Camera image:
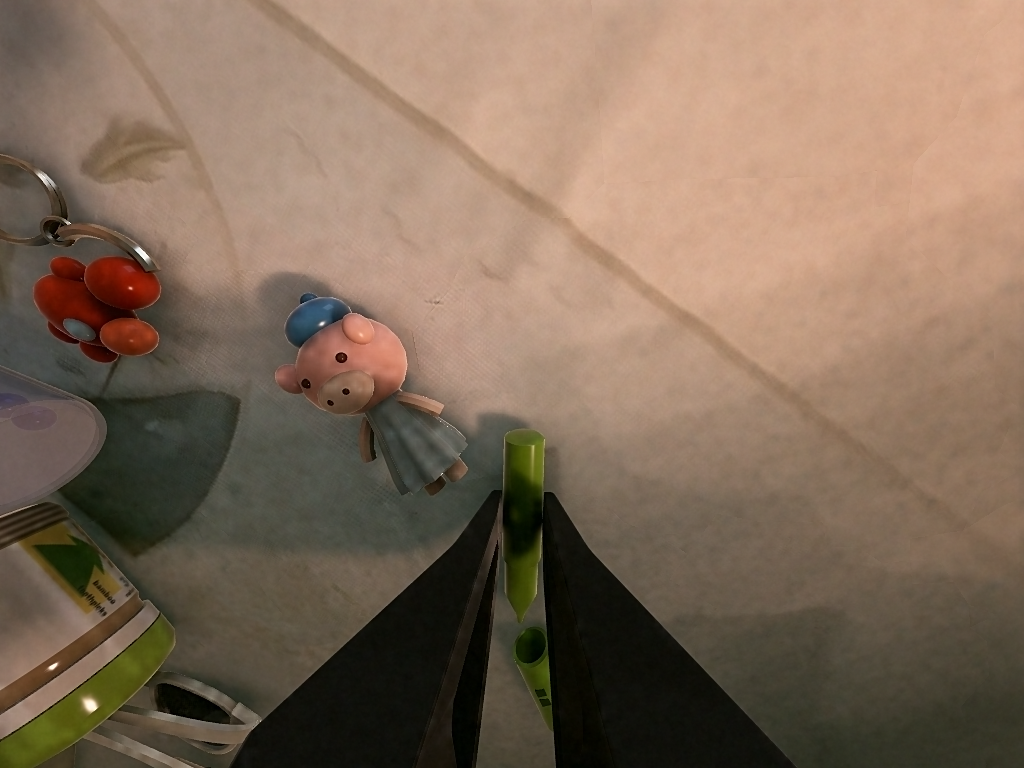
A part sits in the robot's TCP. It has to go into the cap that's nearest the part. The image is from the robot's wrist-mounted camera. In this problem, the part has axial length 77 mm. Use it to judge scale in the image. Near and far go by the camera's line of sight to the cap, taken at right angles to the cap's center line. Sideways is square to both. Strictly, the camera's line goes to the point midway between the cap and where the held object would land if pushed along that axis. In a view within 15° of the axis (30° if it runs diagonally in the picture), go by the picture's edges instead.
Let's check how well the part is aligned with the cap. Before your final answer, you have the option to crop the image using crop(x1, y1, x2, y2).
crop(450, 520, 620, 690)
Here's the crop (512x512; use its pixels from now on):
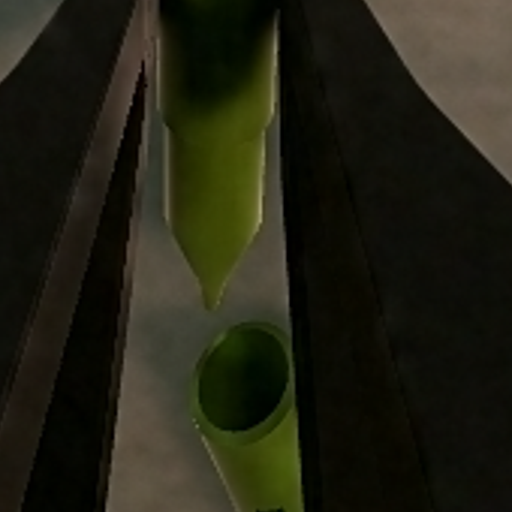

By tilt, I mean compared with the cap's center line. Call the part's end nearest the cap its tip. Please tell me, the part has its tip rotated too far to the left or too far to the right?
Too far to the left.

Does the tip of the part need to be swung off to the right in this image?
Yes.

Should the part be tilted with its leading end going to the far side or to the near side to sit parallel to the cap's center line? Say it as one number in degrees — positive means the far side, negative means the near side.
-10

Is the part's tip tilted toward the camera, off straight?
No.

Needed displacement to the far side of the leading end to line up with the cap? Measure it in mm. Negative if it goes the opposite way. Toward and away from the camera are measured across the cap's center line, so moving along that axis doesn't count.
0
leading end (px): (210, 305)
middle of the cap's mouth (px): (243, 378)
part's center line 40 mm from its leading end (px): (217, 36)
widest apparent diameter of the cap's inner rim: 108 px
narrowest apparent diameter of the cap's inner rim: 84 px
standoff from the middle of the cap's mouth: 13 mm
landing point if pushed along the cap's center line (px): (244, 378)
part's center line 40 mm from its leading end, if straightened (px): (92, 49)
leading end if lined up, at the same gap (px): (209, 305)
